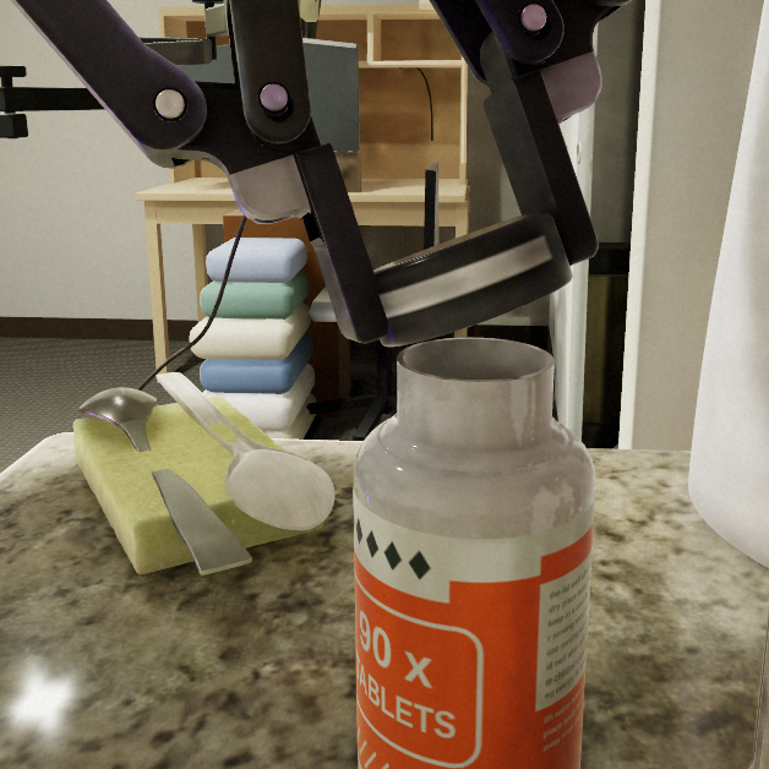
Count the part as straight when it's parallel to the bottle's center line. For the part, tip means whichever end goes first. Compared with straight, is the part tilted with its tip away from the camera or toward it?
It's tilted with its tip toward the camera.
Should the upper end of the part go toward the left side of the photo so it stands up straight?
No
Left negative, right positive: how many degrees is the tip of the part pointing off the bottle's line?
21°
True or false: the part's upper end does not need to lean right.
false
